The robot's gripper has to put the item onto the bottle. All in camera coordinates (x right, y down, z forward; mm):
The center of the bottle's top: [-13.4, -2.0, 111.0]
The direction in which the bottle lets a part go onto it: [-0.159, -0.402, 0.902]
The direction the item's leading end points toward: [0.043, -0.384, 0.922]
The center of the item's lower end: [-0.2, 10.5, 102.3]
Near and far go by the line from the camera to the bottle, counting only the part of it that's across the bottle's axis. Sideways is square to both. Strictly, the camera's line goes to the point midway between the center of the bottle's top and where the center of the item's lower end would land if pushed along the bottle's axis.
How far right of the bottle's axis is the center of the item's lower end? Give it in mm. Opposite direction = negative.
9.4
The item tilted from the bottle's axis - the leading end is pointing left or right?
right
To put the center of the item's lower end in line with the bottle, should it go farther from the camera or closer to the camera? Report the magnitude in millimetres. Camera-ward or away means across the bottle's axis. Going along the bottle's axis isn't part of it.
closer, 9.7 mm
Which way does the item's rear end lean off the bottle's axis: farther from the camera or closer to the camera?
closer
